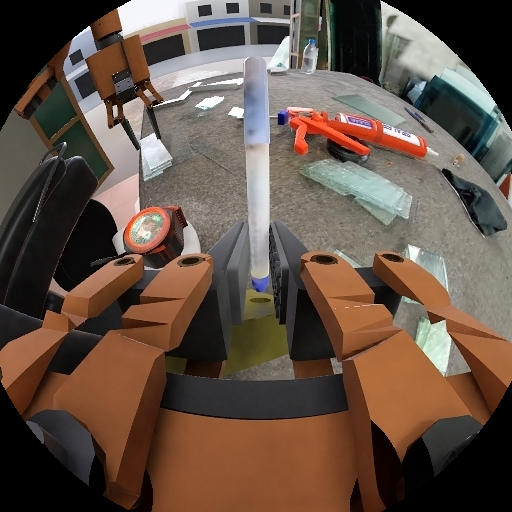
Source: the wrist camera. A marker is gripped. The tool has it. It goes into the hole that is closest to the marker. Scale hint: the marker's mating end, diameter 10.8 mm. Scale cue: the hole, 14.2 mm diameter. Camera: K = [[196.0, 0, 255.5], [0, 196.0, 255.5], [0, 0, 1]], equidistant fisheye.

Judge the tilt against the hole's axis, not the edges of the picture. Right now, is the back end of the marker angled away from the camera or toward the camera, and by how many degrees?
Toward the camera, 30 degrees
